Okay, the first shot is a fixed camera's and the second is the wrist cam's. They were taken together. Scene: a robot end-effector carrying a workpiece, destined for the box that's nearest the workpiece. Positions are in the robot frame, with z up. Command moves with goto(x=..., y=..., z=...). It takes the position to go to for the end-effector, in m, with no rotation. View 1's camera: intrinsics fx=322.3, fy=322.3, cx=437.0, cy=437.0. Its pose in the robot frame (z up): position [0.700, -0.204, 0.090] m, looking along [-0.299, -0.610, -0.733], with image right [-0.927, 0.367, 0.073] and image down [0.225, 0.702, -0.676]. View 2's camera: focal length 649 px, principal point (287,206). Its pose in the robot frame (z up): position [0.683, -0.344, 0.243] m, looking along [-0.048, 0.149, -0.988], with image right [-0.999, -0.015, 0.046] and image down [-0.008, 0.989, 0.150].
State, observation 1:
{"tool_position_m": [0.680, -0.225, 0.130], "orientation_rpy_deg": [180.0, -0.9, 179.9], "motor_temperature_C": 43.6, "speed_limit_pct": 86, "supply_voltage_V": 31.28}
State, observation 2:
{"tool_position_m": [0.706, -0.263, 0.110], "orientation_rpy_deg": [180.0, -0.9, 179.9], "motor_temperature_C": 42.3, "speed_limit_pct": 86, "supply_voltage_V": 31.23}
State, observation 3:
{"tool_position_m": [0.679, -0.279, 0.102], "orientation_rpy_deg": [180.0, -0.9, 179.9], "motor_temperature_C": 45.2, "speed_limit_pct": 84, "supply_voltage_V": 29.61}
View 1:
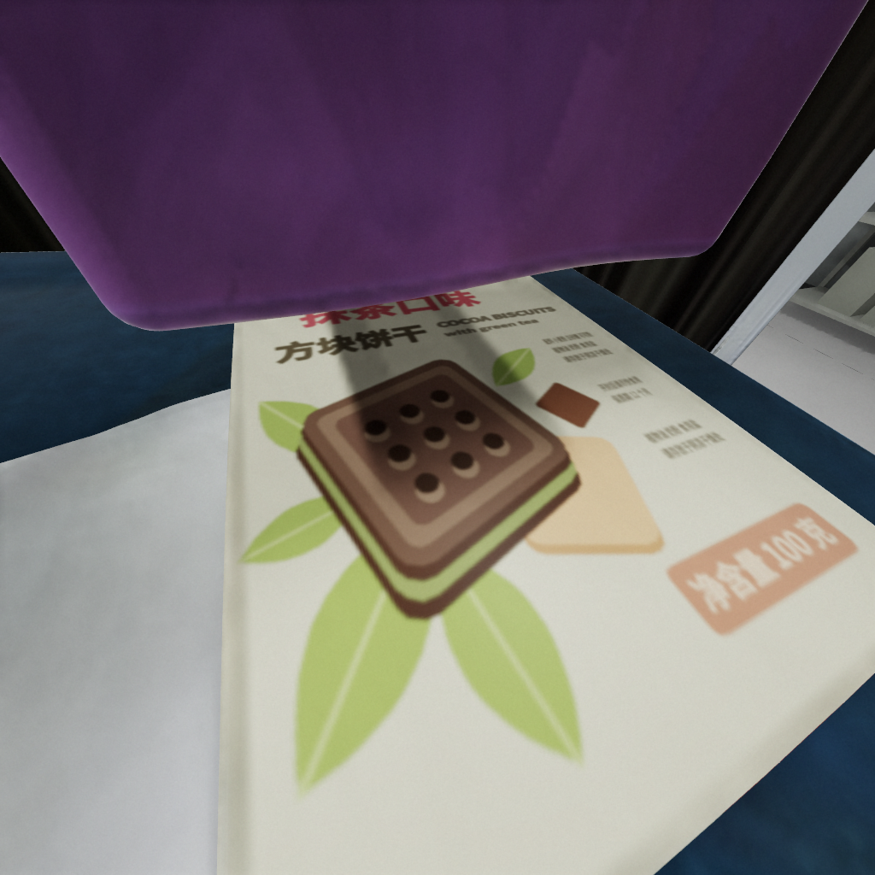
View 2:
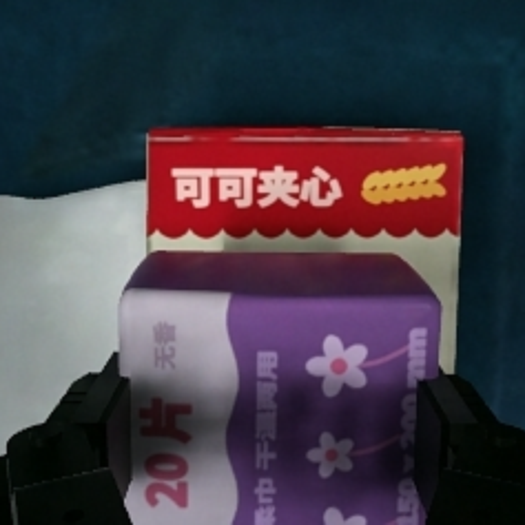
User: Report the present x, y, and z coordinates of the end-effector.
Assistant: [0.679, -0.279, 0.102]

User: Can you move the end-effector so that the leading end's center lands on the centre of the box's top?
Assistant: goto(x=0.668, y=-0.272, z=0.072)

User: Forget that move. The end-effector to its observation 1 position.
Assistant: goto(x=0.680, y=-0.225, z=0.130)
